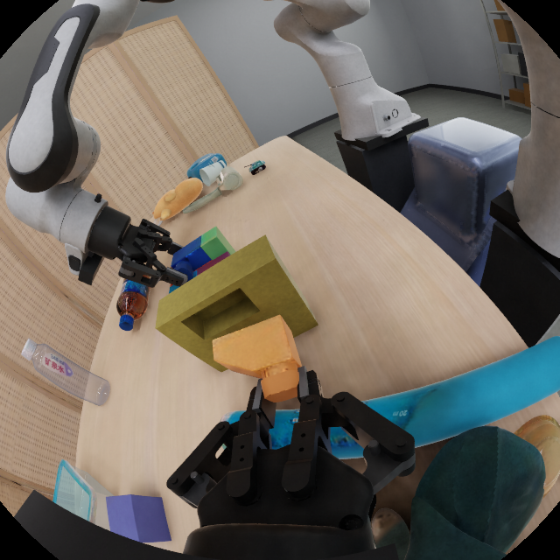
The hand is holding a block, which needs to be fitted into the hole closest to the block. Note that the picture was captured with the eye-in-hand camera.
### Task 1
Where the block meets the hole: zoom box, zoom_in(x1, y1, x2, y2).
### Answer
zoom_in(90, 260, 340, 510)
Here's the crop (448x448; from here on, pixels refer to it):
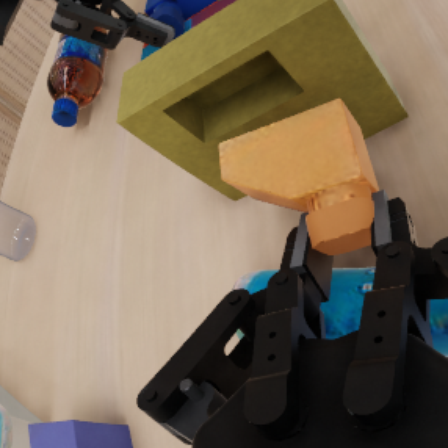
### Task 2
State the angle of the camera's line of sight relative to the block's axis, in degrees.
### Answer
60°
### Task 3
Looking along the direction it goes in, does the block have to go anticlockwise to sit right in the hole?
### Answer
Yes
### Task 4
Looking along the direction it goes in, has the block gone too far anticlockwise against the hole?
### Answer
No
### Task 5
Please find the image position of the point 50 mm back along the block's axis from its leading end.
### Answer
(312, 236)
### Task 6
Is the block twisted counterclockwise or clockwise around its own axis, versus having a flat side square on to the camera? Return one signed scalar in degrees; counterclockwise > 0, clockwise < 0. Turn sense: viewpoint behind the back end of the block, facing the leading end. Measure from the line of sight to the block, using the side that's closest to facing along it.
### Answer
18
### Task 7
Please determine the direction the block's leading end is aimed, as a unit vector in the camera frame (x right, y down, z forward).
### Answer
[-0.23, -0.72, 0.65]
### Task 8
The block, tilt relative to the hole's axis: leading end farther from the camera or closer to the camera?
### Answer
Closer
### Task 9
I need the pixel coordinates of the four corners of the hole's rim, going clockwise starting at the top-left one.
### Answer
(162, 110), (267, 49), (304, 91), (205, 143)
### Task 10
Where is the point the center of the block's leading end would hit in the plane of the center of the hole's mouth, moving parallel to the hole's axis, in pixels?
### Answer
(281, 95)
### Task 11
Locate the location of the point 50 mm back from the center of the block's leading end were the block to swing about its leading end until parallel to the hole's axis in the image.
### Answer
(313, 230)
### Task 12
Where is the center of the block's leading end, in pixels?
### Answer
(290, 135)
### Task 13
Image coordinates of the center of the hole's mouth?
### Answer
(233, 101)
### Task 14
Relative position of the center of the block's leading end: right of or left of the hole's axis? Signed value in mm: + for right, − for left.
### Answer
24.9
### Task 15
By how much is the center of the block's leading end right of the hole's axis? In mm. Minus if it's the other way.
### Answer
24.9
